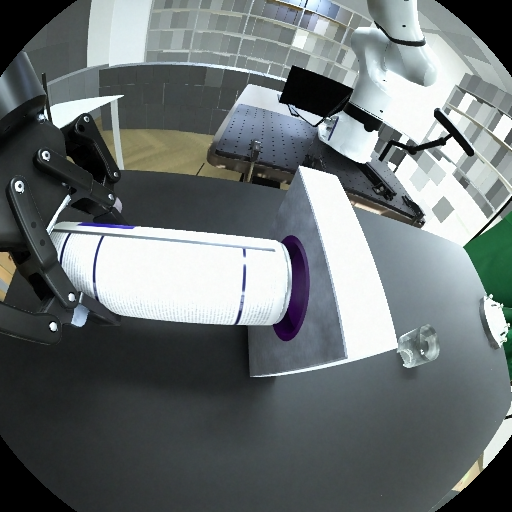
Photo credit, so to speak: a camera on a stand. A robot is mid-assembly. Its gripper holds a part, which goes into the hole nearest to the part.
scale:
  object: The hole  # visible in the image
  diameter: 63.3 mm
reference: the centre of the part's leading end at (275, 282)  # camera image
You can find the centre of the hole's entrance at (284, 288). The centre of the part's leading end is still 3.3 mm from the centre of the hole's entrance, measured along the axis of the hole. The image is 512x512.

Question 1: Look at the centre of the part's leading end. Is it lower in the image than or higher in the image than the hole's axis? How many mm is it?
3.2 mm higher
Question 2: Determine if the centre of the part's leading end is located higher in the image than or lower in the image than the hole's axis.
Higher
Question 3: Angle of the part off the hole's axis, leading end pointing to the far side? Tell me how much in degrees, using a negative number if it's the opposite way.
1
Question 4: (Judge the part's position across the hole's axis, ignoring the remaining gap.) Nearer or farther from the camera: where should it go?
nearer
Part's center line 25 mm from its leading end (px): (241, 280)
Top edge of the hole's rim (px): (286, 241)
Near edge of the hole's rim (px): (306, 289)
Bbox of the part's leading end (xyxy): [263, 242, 292, 323]
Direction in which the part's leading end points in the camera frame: [0.96, 0.09, 0.25]
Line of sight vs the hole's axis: 69°
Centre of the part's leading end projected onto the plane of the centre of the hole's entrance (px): (279, 283)
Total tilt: 1°
